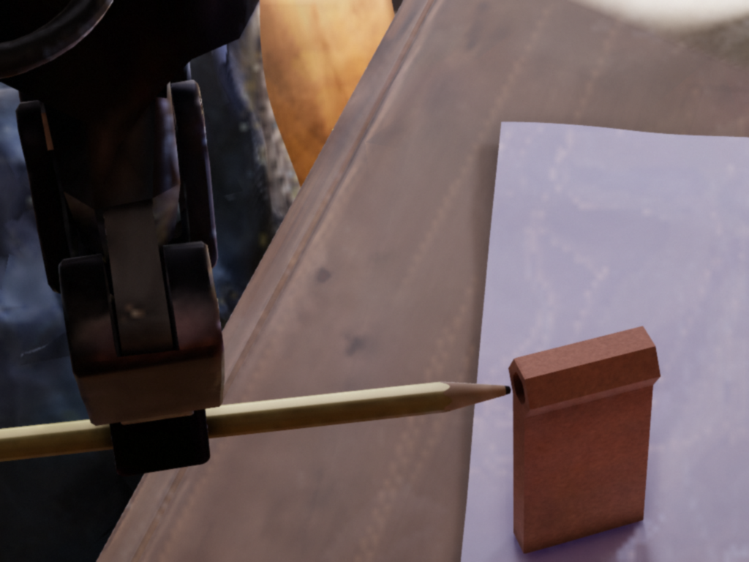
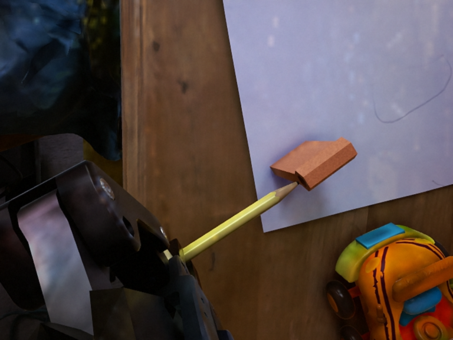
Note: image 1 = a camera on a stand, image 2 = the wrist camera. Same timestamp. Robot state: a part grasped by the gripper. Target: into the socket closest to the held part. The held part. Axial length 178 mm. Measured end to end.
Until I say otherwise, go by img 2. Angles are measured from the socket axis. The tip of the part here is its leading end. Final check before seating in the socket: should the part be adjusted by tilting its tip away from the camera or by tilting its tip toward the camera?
It should be adjusted by tilting its tip 7° toward the camera.
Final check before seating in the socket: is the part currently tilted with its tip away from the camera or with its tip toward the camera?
It is tilted with its tip 7° away from the camera.
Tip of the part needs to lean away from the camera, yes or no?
No
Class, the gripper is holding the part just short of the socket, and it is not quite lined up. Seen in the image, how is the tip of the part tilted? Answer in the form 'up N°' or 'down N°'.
down 3°
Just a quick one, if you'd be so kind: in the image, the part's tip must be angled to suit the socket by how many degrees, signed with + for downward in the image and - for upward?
-3°
